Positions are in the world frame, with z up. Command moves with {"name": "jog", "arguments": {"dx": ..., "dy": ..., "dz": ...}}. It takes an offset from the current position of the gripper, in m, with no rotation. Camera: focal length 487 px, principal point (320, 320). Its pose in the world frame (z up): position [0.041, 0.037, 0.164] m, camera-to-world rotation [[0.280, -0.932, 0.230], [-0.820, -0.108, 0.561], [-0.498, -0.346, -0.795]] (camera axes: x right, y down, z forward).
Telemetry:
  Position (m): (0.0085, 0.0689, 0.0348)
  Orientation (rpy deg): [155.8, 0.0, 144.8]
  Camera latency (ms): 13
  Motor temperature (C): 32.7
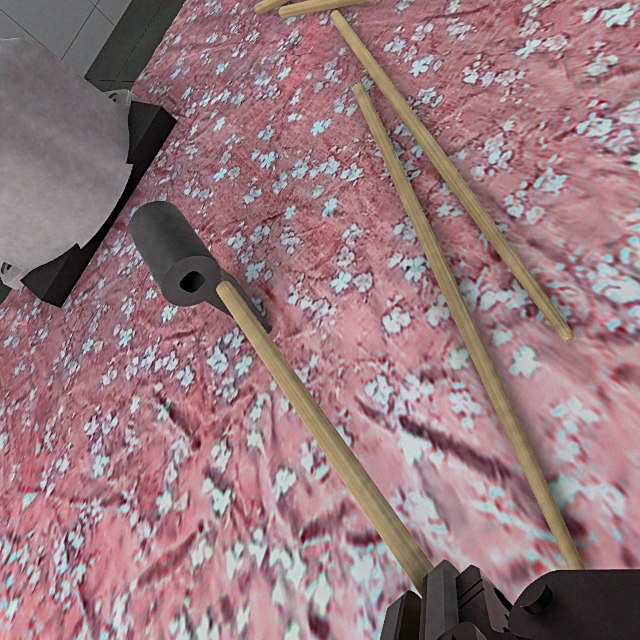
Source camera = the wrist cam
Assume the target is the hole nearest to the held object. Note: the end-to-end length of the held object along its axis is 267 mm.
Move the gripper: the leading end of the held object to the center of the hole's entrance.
{"name": "jog", "arguments": {"dx": -0.0019, "dy": 0.0117, "dz": 0.0062}}
